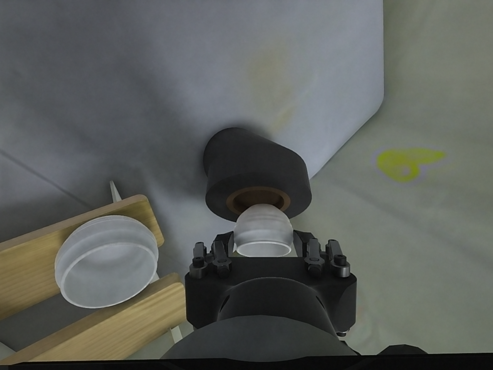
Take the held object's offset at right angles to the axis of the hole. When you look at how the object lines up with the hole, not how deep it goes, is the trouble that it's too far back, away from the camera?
Yes
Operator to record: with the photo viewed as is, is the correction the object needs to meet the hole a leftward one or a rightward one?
Leftward
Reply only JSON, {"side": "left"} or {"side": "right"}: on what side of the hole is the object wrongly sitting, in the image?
{"side": "right"}
